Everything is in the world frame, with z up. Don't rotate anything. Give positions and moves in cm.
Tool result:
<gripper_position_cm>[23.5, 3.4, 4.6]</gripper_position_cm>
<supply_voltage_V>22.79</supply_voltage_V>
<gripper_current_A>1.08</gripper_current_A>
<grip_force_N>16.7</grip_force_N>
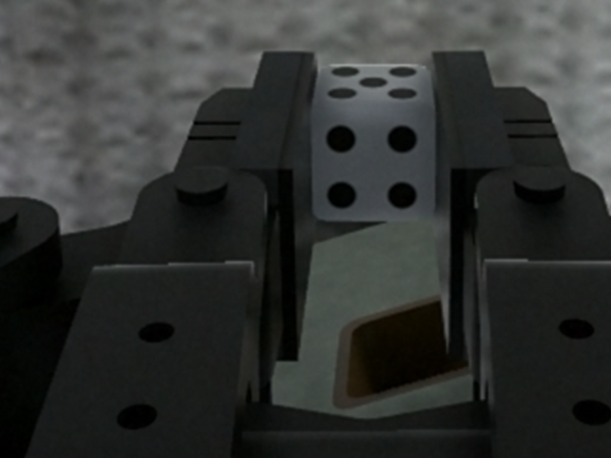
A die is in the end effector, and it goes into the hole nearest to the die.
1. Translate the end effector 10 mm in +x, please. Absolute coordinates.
[24.5, 3.4, 4.6]

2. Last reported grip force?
16.7 N
